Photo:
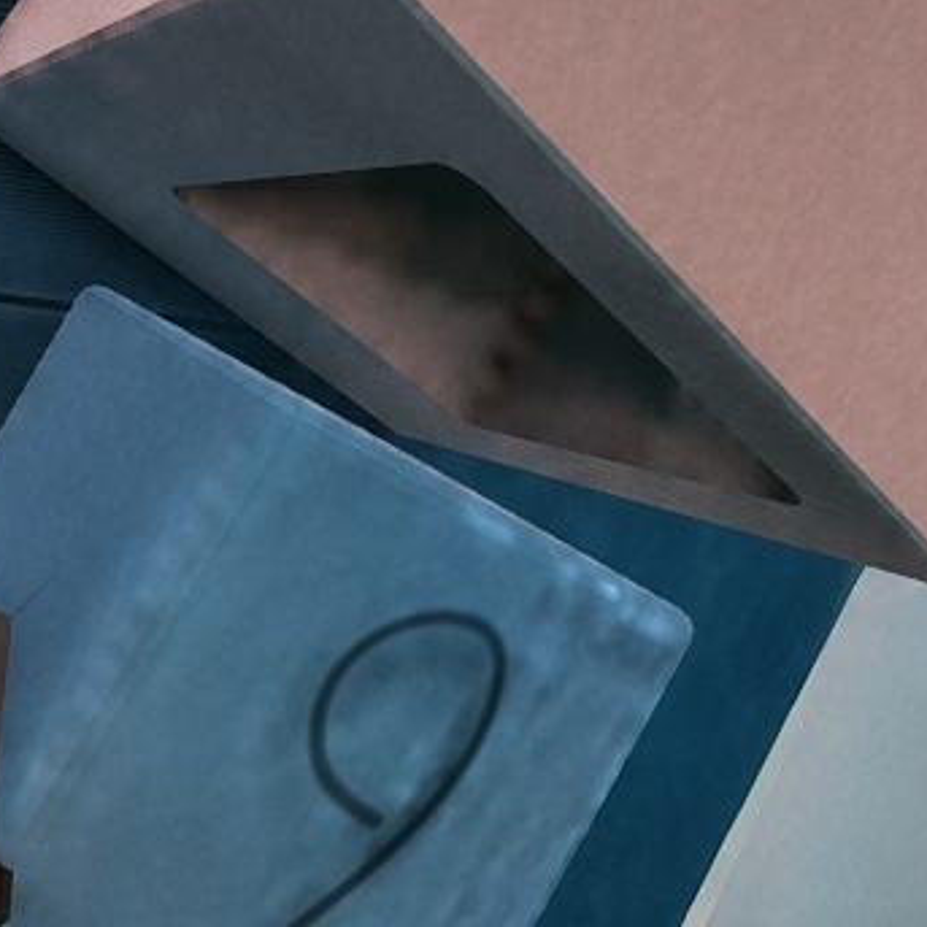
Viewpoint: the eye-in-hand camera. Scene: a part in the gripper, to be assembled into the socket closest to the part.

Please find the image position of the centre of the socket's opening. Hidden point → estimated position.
(463, 336)
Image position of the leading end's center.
(371, 436)
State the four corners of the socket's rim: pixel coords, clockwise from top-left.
(162, 186), (455, 160), (817, 511), (466, 425)
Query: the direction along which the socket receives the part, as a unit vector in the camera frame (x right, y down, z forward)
[0.50, -0.85, 0.17]
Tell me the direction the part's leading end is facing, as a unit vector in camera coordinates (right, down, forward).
[0.49, -0.87, 0.01]
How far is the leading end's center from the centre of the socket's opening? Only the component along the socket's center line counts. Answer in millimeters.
19.5 mm
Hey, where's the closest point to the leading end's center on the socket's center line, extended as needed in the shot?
(395, 454)
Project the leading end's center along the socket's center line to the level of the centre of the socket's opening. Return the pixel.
(441, 316)
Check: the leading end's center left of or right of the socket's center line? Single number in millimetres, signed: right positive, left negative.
-4.1
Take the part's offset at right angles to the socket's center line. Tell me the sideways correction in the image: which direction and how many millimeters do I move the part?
Right, 4.1 mm
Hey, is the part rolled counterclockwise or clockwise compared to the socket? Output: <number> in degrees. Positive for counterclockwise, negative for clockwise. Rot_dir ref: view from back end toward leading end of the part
1
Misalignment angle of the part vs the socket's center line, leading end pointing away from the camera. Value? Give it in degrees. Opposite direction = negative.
-10
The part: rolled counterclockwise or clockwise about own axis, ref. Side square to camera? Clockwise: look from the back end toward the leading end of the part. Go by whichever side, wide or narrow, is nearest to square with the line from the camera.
Clockwise
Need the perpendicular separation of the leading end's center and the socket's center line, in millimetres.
5.1 mm
